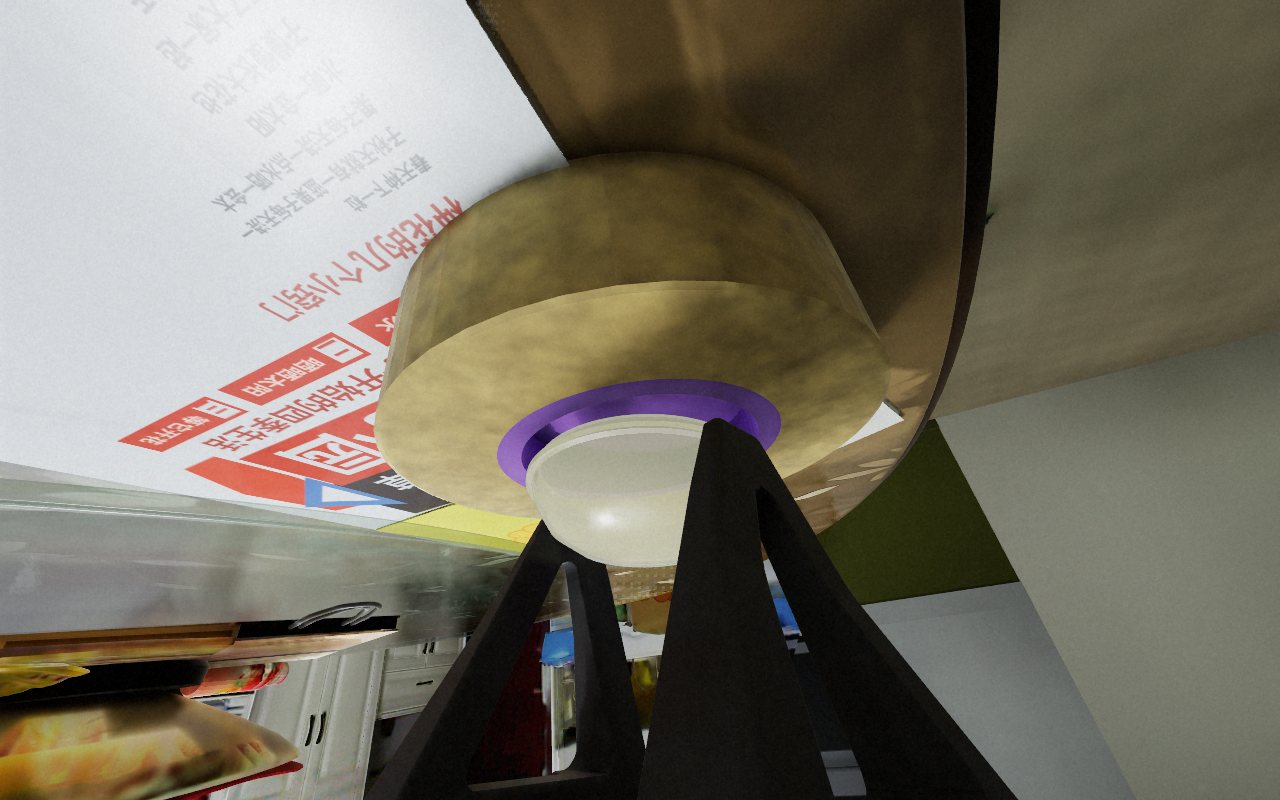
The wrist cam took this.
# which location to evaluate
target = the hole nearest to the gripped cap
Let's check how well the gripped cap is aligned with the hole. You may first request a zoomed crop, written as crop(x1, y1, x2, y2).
crop(390, 230, 900, 740)
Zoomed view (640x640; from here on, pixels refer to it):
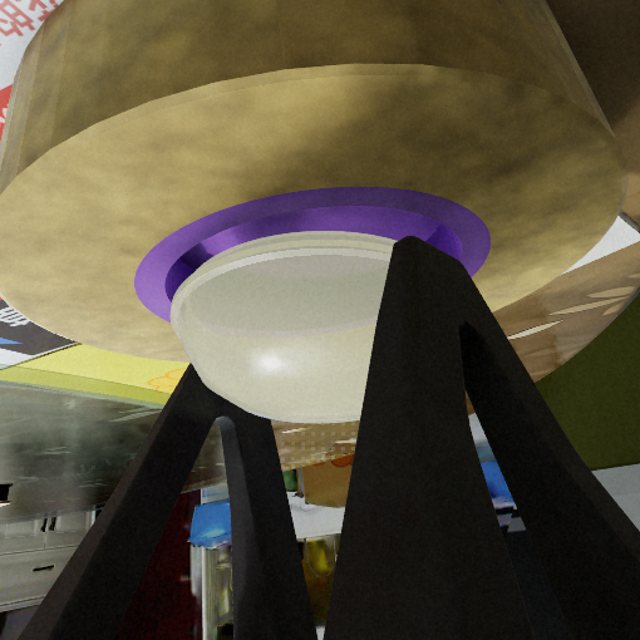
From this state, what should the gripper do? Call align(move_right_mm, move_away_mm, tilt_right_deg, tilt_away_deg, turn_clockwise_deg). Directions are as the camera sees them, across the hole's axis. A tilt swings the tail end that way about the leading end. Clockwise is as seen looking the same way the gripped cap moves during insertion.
align(-0.1, 4.8, 6, 7, 0)
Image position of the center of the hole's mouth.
(316,282)
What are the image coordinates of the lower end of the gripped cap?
(319,306)
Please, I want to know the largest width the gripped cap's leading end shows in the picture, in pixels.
272 px
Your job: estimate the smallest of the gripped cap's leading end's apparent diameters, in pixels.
126 px
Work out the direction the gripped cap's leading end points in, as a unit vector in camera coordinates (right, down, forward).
[-0.01, -0.80, 0.60]
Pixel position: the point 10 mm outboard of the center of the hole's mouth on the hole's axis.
(321,326)
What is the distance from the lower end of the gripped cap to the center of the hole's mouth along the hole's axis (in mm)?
7.4 mm
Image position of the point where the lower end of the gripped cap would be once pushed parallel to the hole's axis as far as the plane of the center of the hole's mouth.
(315,273)
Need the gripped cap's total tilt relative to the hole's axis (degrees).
9°
